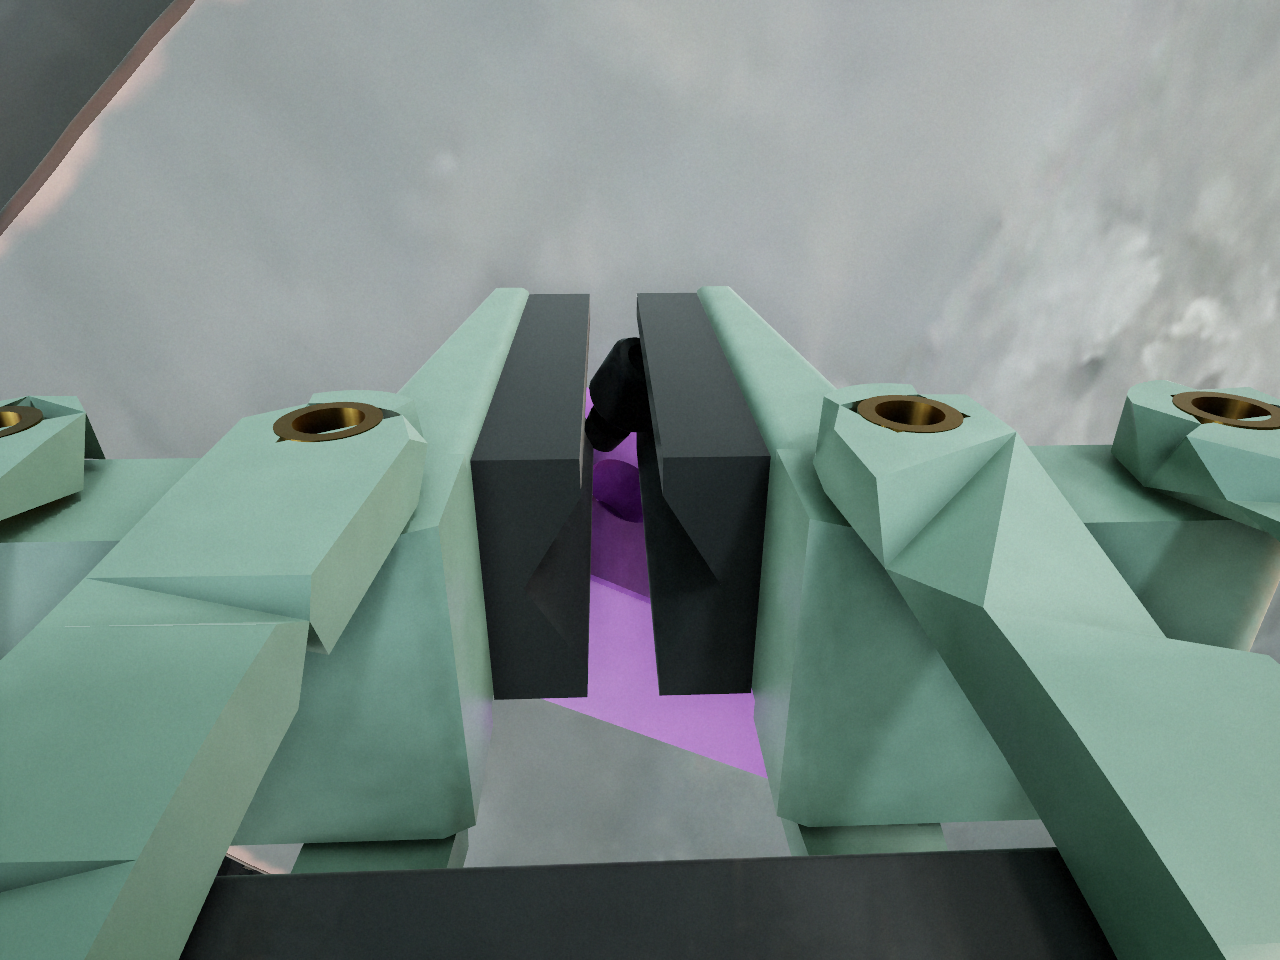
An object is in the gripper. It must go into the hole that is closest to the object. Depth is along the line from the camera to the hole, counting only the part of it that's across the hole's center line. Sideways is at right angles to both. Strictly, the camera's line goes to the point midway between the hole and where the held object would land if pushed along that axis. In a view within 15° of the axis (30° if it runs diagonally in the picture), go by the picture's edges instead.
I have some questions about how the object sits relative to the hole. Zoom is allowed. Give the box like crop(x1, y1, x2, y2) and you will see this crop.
crop(490, 310, 720, 540)
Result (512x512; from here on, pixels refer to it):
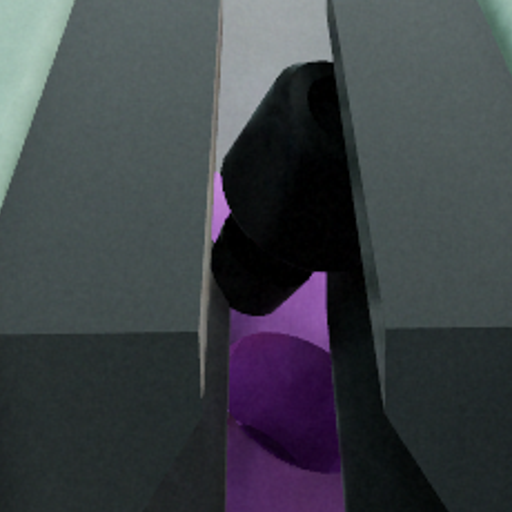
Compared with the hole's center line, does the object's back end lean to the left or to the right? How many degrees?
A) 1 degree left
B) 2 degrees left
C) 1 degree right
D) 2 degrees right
D
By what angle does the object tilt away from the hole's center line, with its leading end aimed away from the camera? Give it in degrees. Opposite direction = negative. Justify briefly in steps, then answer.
If it were straight, the object would be seen about 52° from end-on
It's seen about 51° from end-on
Its back end leans 52 - 51 = 1° nearer to the camera, so its leading end points further from the camera
Answer: 1
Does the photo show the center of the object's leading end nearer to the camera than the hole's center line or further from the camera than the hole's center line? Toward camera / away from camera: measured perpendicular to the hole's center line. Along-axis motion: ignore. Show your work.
Leading end at (240, 287), hole at (300, 401)
Gap along the axis ≈ 3.4 mm
Pushed straight in, it lands at (216, 323)
Its miss has a component of 15.7 px further from the camera
Scale that way ≈ 10.74 px/mm
Offset = 15.7 / 10.74 = 1.5 mm
Answer: further
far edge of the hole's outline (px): (330, 353)
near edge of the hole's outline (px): (267, 452)
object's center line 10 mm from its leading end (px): (321, 173)
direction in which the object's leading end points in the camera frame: [-0.49, 0.60, 0.63]
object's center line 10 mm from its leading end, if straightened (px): (317, 168)
